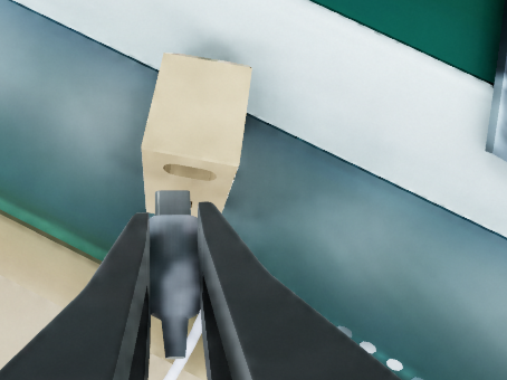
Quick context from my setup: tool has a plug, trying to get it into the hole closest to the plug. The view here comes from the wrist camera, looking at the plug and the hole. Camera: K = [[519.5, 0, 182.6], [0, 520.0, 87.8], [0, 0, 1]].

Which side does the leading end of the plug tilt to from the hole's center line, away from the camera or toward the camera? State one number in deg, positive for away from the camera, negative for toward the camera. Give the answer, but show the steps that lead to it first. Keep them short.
If it were straight, the plug would be seen about 72° from end-on
It's seen about 67° from end-on
Its tail end leans 72 - 67 = 5° toward the camera, so its leading end points away from the camera
So: 5
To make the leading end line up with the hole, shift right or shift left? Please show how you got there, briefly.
Leading end at [172, 192], hole at [189, 172]
Gap along the axis ≈ 5.7 mm
Pushed straight in, it lands at [177, 169]
Its miss has a component of 13.0 px left
Scale that way ≈ 4.19 px/mm
Offset = 13.0 / 4.19 = 3.1 mm
So: right
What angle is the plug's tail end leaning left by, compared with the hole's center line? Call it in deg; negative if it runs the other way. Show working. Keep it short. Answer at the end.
Leading end at [172, 192]
30 mm back along its center line: [175, 332]
If it were straight, that would be at [145, 331]
The difference has a component of 29.5 px right
At about 4.93 px/mm, that's 29.5 / 4.93 = 6.0 mm
Its tail end leans asin(6.0 / 30) = 12° that way, so its leading end points left
So: -12
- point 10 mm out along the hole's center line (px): [182, 213]
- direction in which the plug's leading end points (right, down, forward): [-0.03, -0.83, 0.56]
